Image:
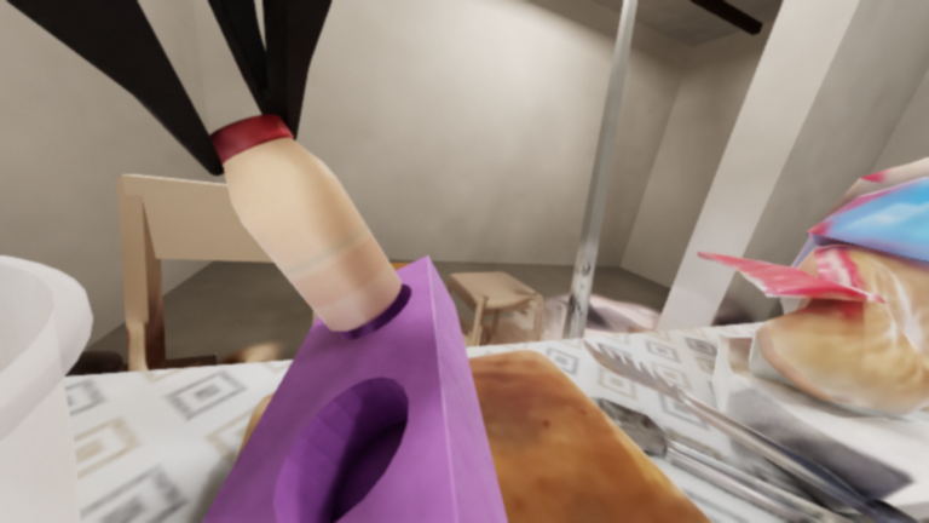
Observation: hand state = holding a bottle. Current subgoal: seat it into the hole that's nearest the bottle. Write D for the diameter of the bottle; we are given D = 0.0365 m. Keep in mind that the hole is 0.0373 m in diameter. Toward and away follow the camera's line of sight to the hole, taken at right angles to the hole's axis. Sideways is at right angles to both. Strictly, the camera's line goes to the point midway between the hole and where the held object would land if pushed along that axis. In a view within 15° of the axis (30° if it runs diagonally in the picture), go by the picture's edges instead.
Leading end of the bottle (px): [368, 305]
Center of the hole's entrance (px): [375, 309]
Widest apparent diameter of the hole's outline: 85 px
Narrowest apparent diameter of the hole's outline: 33 px
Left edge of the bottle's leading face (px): [333, 329]
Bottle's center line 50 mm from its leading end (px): [298, 208]
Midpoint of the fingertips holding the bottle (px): [249, 149]
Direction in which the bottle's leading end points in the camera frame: [0.40, 0.82, 0.40]
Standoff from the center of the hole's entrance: 0.37 cm
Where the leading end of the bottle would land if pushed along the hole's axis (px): [372, 311]
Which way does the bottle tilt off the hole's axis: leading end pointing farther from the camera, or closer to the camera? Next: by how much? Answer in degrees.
Closer, 1°
